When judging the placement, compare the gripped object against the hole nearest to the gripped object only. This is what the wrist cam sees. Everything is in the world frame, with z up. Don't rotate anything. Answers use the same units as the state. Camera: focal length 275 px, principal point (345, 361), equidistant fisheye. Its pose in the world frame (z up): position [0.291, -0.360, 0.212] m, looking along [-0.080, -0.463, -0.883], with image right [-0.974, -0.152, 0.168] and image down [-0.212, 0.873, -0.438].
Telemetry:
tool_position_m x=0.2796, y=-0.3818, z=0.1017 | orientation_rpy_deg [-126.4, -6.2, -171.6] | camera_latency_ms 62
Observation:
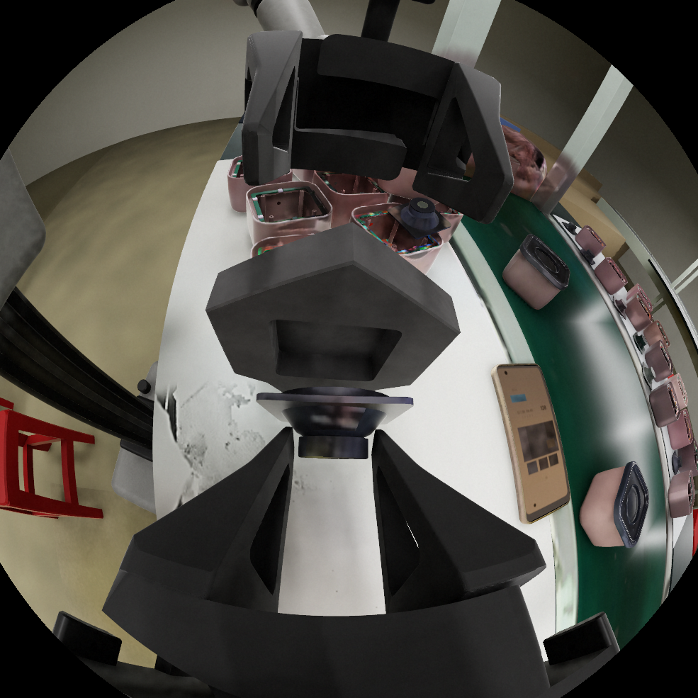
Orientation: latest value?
[-126.4, -6.2, -171.6]
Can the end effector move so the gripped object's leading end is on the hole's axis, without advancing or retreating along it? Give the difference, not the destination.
x=0.0017, y=0.0003, z=-0.0056
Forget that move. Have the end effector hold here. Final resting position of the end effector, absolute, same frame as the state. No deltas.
x=0.2796, y=-0.3818, z=0.1017
